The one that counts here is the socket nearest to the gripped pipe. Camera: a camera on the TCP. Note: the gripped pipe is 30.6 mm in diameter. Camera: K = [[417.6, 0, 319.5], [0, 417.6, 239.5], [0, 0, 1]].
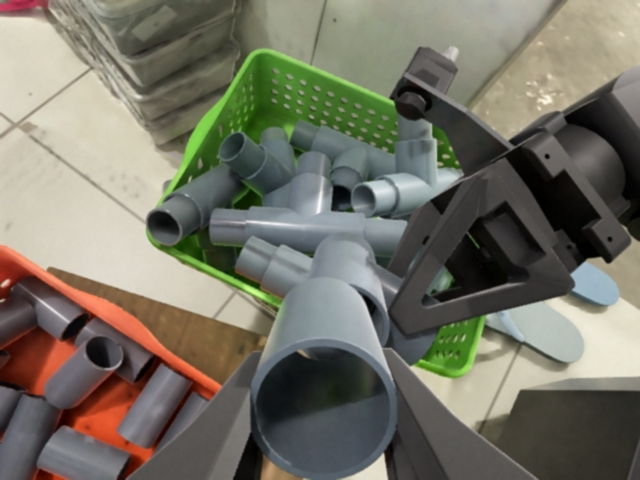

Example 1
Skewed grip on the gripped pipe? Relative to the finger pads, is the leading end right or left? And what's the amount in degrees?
Right, 1°
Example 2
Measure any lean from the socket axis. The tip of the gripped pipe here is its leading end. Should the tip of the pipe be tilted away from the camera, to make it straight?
No
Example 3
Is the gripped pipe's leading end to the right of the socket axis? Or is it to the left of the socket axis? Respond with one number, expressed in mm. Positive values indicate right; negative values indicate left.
-6.7
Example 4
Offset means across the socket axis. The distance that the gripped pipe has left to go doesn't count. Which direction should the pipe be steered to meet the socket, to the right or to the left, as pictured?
It should be steered to the right.
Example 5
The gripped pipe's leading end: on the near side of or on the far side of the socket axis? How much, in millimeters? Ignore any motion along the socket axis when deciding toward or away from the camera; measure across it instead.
Near side, 12.8 mm
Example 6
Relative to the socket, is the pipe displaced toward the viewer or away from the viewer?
Toward the viewer
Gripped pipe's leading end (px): [323, 322]
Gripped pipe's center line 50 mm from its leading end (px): [322, 395]
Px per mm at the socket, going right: 2.5
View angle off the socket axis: 25°
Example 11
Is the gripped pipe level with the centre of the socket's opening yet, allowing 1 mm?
No
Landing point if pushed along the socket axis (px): [327, 295]
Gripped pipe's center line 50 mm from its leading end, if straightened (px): [309, 417]
